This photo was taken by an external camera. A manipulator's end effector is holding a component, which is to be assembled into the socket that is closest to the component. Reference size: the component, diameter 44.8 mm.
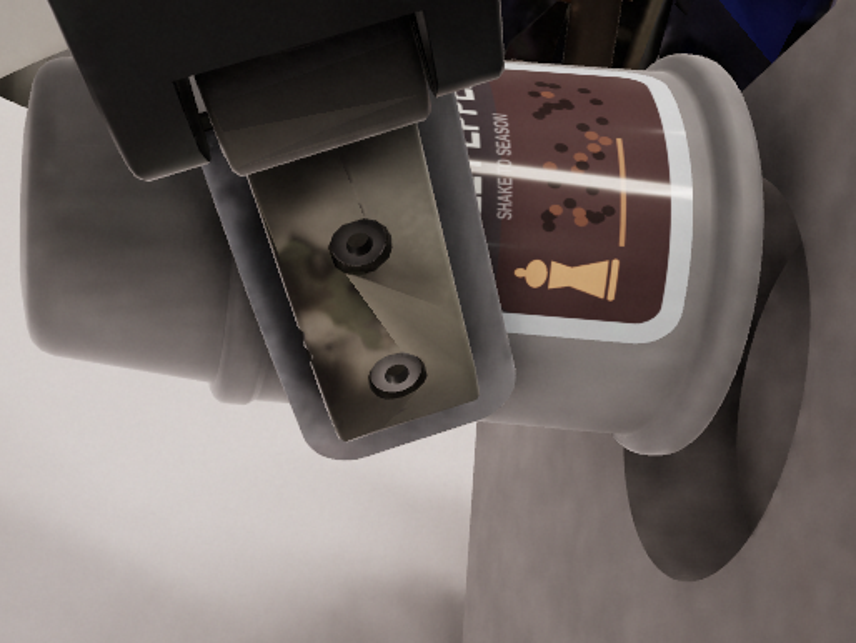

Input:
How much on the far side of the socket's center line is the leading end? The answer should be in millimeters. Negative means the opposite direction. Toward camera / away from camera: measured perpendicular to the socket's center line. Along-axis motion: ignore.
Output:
6.0
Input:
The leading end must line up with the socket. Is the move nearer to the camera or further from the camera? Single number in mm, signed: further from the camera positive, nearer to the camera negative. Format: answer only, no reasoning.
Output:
-6.0
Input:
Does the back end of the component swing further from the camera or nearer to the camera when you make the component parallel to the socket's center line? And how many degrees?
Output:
0°
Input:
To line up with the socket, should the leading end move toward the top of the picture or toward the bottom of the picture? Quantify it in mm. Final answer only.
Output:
Down, 12.7 mm
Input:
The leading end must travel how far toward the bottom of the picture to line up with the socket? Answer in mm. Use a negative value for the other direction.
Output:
12.7
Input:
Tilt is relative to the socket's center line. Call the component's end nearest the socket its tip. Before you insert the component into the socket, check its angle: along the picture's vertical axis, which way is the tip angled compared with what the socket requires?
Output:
Up
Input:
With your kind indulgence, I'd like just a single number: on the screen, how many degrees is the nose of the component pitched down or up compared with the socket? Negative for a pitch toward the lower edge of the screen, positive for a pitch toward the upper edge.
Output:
+6°
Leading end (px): [678, 259]
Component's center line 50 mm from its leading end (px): [234, 226]
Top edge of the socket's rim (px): [743, 173]
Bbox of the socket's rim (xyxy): [623, 174, 810, 580]
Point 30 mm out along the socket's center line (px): [448, 337]
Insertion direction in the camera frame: [0.94, 0.12, 0.31]
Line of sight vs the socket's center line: 65°
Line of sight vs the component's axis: 67°
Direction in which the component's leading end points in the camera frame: [0.96, 0.03, 0.29]
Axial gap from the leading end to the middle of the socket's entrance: 3.2 mm
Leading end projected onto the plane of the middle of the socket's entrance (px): [703, 264]
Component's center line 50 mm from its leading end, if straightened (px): [239, 177]
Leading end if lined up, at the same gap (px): [678, 374]
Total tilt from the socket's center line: 6°
